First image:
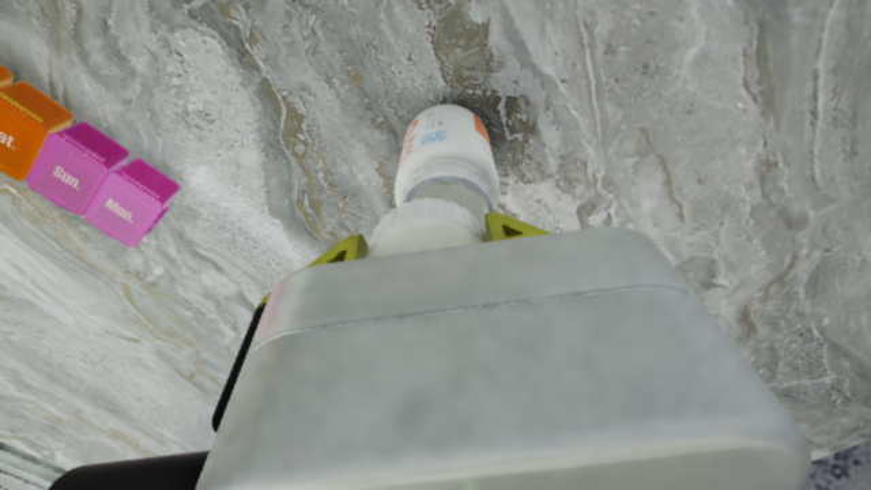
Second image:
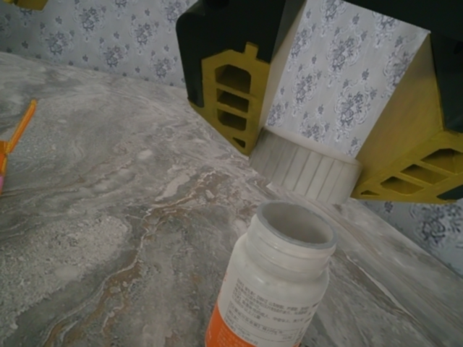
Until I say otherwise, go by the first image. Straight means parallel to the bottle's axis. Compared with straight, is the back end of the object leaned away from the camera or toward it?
Toward the camera
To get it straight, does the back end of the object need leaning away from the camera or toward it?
Away from the camera
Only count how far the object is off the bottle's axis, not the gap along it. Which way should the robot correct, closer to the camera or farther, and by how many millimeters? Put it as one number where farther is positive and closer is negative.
-3.5 mm
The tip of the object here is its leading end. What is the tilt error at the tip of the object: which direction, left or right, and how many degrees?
Left, 2°
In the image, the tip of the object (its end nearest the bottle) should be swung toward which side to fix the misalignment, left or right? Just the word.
right
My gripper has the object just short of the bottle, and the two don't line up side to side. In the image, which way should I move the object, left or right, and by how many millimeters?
Right, 6.2 mm
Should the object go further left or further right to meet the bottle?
right
